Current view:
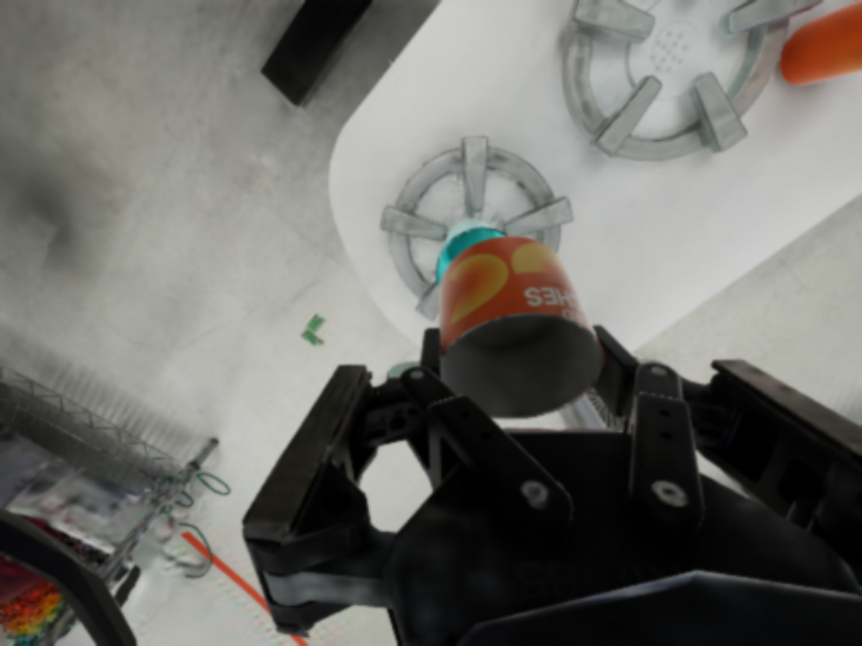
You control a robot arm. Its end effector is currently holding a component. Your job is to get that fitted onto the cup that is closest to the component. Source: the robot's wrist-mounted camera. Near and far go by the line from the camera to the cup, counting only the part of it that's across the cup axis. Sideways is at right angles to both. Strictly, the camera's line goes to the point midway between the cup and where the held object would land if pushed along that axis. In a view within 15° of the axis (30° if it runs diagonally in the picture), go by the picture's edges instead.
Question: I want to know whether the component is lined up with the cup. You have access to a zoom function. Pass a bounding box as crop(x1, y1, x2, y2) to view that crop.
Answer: crop(380, 190, 610, 420)
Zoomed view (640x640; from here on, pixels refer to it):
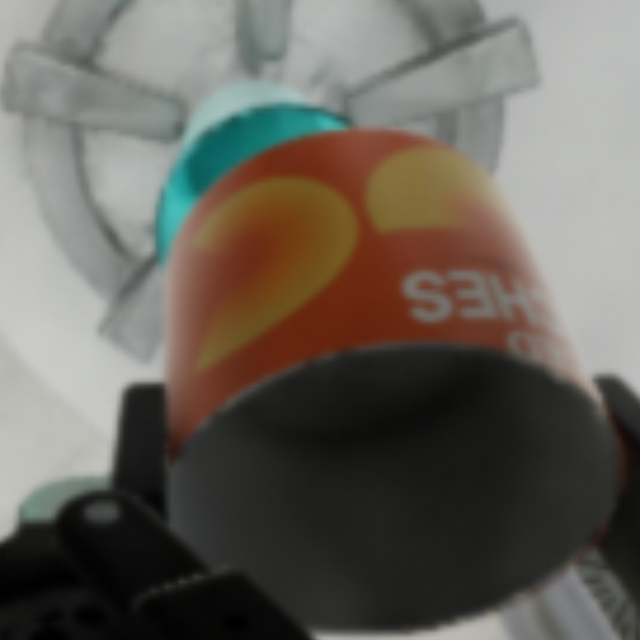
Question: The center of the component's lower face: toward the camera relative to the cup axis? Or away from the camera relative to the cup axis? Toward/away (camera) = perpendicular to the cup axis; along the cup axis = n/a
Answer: away
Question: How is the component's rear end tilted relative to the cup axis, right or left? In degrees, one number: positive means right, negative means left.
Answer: -7
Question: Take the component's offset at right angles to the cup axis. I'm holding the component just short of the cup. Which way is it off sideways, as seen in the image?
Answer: Right.
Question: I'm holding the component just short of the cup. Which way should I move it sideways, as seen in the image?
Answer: Left.
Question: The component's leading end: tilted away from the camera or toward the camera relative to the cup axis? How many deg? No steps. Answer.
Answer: toward, 17°
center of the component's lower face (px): (339, 282)
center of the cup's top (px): (279, 230)
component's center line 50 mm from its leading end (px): (381, 485)
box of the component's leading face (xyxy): [164, 124, 520, 406]
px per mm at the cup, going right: 5.2
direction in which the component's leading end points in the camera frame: [0.02, -0.67, 0.74]
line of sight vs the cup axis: 17°
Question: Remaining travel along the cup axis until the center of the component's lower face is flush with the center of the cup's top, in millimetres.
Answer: Unclear from this far: roughly 4 to 25 mm. A closer look would help.
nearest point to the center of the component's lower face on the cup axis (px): (285, 250)
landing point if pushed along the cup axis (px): (330, 261)
